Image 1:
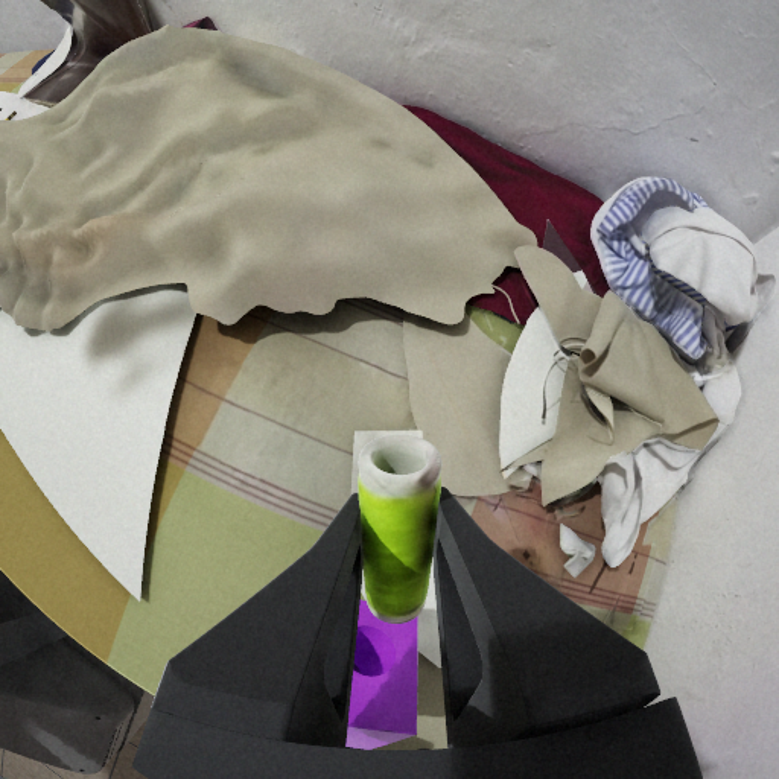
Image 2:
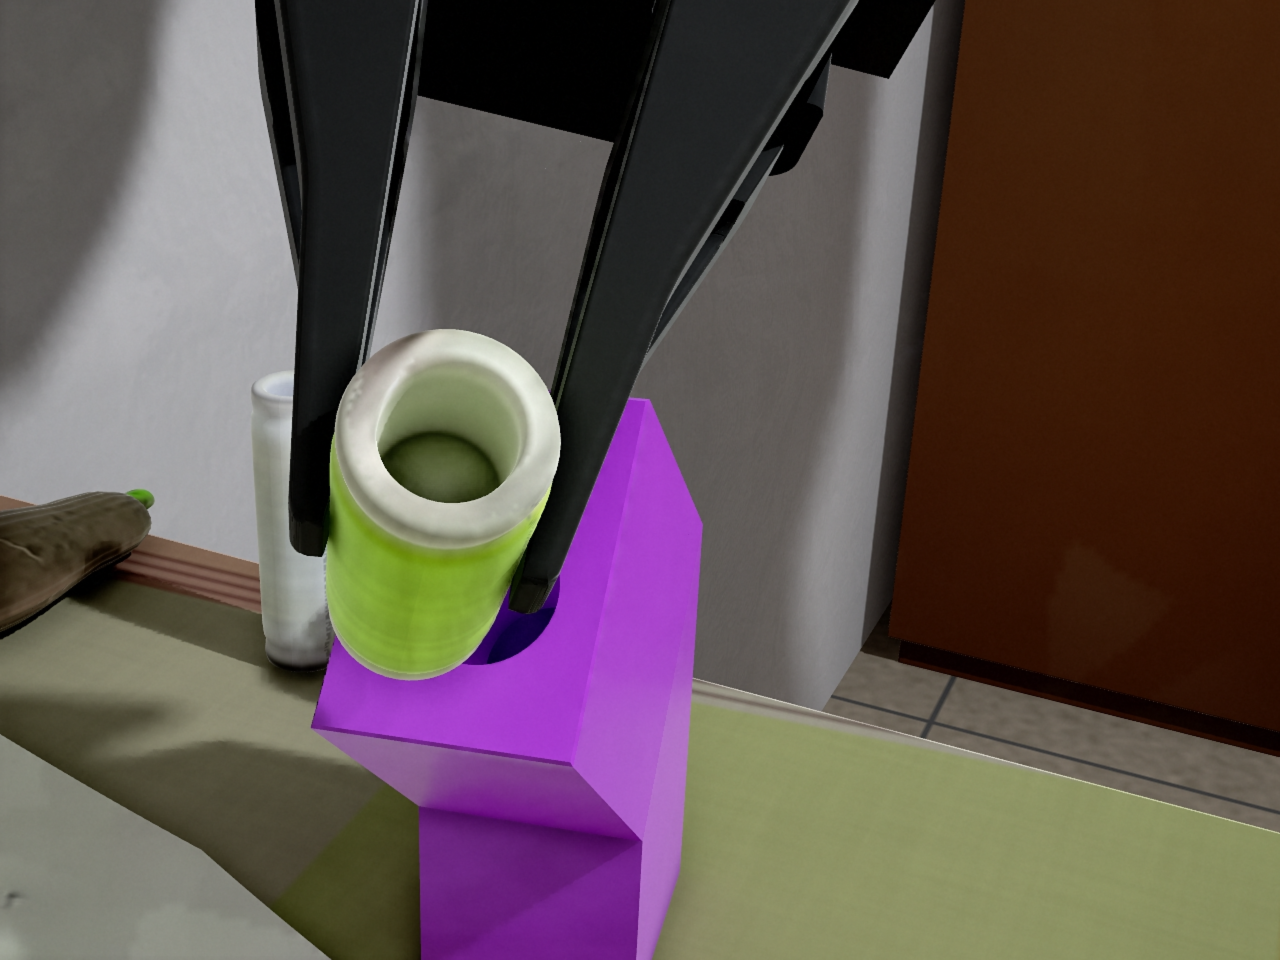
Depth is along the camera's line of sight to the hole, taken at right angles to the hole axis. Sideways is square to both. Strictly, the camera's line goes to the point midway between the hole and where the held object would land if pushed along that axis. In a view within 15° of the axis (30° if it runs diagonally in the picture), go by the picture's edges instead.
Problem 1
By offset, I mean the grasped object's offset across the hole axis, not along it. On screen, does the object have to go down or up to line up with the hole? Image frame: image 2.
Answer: Up
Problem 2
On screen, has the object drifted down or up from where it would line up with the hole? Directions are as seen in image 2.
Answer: Down
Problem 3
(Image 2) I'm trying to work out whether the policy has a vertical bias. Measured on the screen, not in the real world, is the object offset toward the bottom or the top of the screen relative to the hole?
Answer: Bottom
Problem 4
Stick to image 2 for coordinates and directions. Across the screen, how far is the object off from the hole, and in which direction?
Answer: 2.3 mm to the left
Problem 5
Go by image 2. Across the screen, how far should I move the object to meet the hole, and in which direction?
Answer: 2.3 mm to the right
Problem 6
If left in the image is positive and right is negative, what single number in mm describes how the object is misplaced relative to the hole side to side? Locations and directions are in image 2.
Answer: +2.3 mm
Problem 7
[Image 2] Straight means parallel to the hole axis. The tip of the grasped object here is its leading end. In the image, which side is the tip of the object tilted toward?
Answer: Left
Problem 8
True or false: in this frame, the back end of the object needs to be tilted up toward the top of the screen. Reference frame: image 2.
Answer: True
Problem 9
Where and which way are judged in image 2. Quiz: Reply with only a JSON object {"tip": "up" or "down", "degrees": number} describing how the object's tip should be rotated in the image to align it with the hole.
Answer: {"tip": "down", "degrees": 5}
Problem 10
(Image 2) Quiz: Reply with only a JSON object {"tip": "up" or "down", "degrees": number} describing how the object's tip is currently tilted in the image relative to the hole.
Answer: {"tip": "up", "degrees": 5}
